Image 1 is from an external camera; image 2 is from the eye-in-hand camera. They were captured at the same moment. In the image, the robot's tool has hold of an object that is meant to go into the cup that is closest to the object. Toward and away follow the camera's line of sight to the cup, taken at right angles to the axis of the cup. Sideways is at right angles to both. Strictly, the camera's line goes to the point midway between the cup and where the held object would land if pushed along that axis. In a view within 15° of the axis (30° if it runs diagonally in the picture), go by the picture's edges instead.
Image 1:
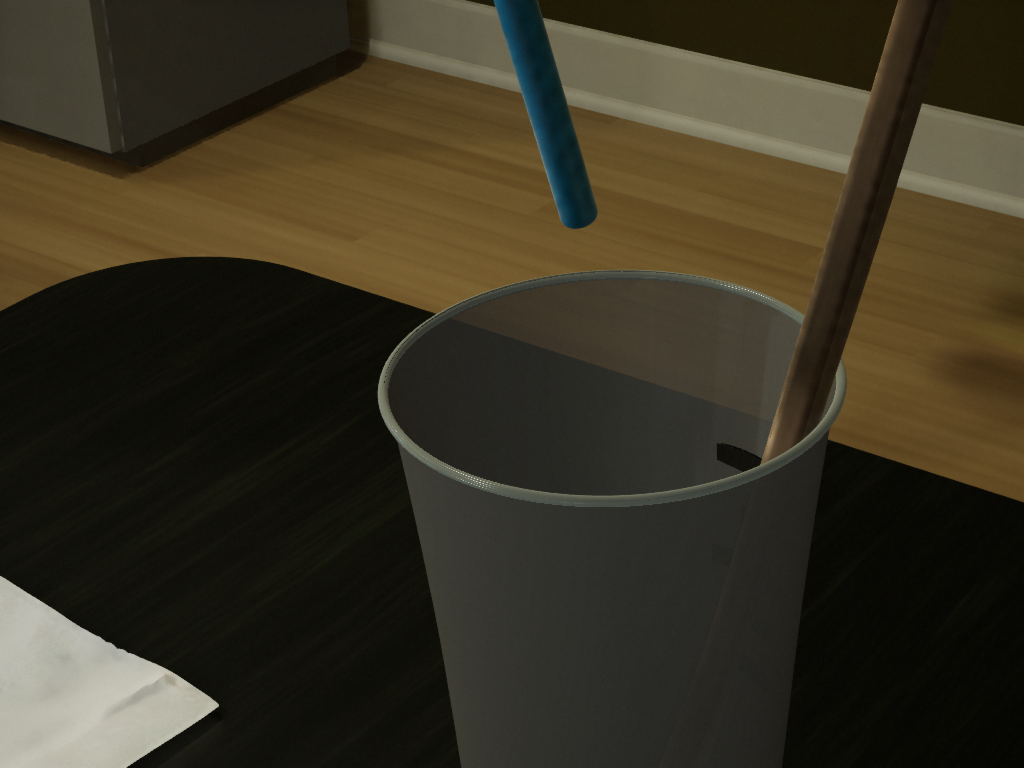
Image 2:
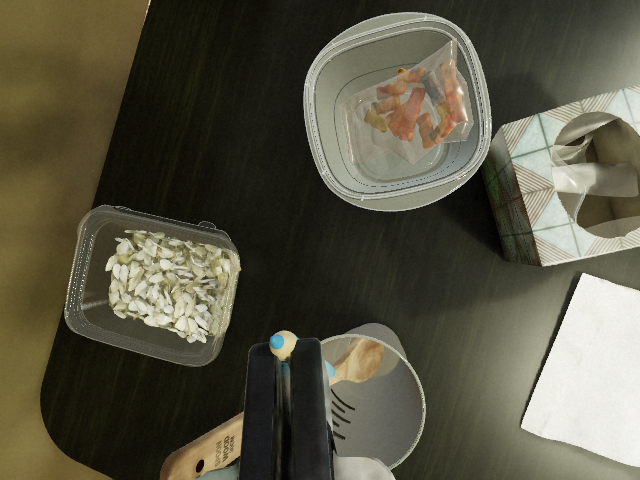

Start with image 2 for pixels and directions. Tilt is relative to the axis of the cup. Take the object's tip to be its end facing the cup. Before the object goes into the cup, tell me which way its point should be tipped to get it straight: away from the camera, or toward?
Toward
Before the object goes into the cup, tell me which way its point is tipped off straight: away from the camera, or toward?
Away
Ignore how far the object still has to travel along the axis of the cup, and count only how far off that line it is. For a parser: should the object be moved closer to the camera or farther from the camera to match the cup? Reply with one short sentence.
It should be moved farther from the camera.
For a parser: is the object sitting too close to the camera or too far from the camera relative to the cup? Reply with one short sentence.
It is too close to the camera.
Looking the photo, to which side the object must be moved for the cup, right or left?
Right
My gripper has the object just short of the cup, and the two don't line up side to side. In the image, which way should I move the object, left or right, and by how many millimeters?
Right, 22.7 mm
